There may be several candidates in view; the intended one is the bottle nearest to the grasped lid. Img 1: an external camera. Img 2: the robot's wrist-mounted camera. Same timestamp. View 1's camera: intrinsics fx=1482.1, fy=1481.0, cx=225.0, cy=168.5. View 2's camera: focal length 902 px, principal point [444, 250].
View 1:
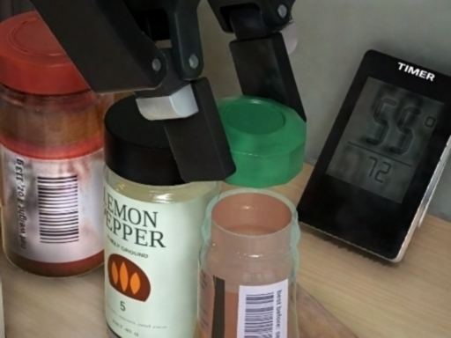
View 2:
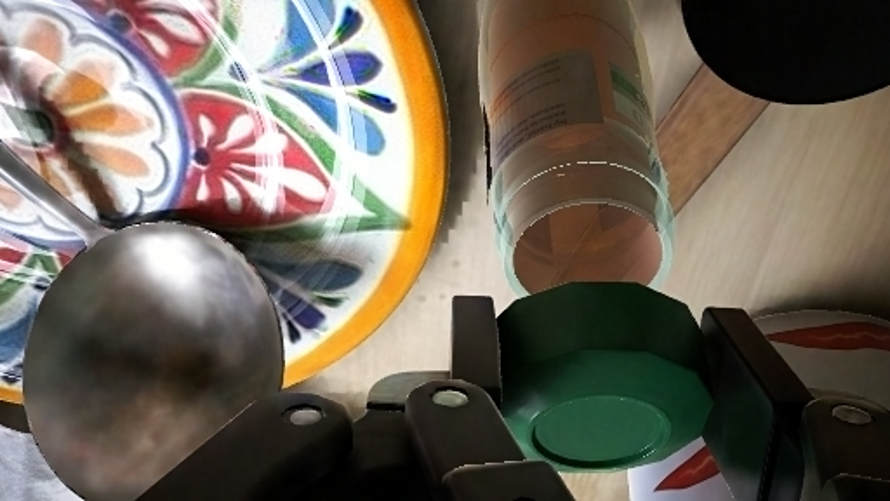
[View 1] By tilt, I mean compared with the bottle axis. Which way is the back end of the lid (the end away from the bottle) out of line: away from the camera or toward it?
Toward it

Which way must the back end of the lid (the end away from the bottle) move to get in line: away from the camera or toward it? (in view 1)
Away from the camera

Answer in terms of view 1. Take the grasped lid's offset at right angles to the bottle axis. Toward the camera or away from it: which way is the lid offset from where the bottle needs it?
Toward

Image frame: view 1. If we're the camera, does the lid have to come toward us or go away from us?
away from us

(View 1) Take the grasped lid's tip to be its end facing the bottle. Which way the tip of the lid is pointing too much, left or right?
It points too much to the left.

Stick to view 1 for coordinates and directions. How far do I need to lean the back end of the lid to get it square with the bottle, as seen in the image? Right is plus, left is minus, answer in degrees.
-5°

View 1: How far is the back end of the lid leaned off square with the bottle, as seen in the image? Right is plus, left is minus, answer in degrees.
5°

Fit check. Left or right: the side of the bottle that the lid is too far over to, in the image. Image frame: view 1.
Left
